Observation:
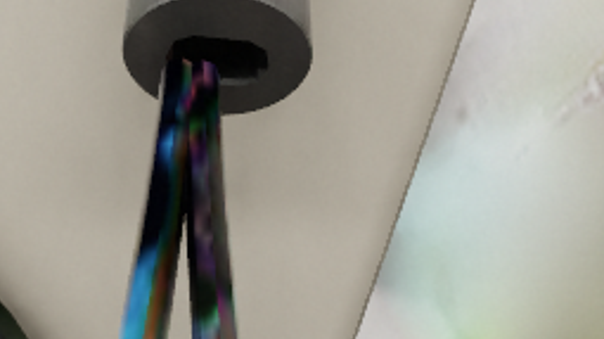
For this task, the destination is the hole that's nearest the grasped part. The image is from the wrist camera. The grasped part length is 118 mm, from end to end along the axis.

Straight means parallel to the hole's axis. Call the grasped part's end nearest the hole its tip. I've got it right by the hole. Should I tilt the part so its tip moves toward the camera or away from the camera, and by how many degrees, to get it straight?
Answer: Tip away from the camera, 6°
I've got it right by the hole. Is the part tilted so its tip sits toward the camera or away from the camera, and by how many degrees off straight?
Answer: Tip toward the camera, 6°
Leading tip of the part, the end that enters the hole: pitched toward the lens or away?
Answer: Toward the lens
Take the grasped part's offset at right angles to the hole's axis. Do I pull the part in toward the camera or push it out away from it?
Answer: Pull it in toward the camera, 1.6 mm.
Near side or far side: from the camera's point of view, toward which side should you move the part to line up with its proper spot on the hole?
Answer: Near side
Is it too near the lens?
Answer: No
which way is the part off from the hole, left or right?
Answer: left
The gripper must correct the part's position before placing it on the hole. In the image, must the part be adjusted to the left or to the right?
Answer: To the right
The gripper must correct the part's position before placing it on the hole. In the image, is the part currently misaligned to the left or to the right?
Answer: To the left
